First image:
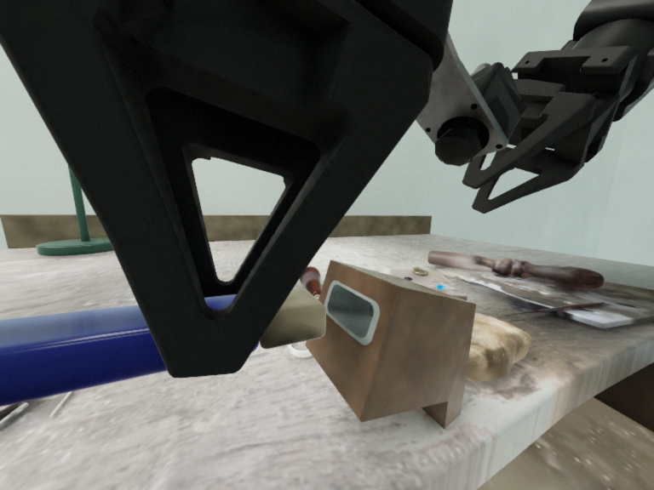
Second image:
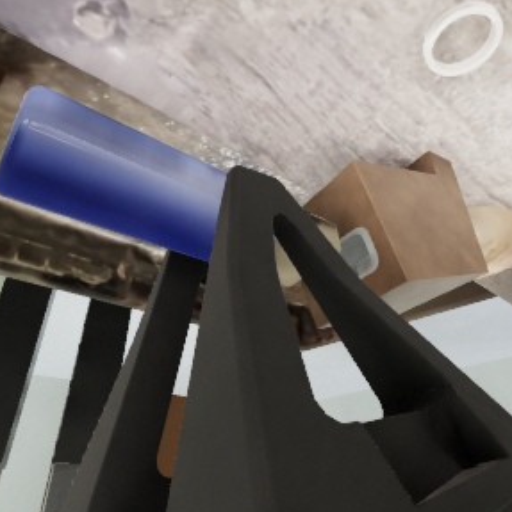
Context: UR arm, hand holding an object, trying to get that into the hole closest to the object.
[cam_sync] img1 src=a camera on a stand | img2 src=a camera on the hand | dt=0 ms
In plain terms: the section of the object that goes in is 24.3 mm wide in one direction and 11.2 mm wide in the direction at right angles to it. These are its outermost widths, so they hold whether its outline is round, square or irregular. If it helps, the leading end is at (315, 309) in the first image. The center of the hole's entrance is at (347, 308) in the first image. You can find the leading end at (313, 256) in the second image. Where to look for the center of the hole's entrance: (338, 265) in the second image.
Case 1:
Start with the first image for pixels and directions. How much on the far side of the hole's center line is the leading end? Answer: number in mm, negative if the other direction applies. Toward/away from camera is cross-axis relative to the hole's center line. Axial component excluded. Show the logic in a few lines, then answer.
The first image: leading end at (315, 309), hole at (347, 308)
The second image: leading end at (313, 256), hole at (338, 265)
Let g be the gap along the axis, d the offset away from the first image's camera, and s the offset downward in the first image
s ≈ 1.7 mm
In the first image it looks 10.9 mm out along the axis: 0.77 g + 0.63 d - 0.01 s = 10.9
In the second image it looks 7.4 mm out along the axis: 0.68 g - 0.54 d + 0.5 s = 7.4
Solving: g = 11.9 mm, d = 2.8 mm
=> 2.8

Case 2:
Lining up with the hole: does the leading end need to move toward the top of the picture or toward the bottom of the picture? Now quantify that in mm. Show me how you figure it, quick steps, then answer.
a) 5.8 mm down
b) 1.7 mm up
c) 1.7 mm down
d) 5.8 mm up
Leading end at (315, 309), hole at (347, 308)
Gap along the axis ≈ 11.9 mm
Pushed straight in, it lands at (342, 312)
Its miss has a component of 4.7 px toward the bottom of the picture
Scale that way ≈ 2.82 px/mm
Offset = 4.7 / 2.82 = 1.7 mm
=> b

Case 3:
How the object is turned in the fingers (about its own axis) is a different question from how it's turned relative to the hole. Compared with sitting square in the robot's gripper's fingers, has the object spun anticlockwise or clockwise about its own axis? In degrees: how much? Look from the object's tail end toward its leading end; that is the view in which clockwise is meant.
Anticlockwise, 1 degree

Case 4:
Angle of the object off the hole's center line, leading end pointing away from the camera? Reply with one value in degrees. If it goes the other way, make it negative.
-12

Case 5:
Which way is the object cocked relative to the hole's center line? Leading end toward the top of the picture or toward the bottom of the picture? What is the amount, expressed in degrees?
Up, 13 degrees

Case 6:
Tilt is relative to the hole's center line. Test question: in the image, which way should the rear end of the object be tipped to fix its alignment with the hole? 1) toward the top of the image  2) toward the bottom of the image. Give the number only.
1

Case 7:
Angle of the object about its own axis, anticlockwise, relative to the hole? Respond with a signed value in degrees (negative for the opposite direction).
4
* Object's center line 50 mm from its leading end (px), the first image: (129, 337)
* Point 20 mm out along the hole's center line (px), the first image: (298, 302)
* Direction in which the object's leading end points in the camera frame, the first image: [0.92, -0.02, 0.38]
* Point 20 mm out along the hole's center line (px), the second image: (291, 268)
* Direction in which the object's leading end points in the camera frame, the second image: [0.77, 0.30, 0.57]
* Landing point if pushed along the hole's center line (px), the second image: (340, 256)

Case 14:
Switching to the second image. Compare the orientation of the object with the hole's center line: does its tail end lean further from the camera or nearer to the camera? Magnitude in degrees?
0 degrees

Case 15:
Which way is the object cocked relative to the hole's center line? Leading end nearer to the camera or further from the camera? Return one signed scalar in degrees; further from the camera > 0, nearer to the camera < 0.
0
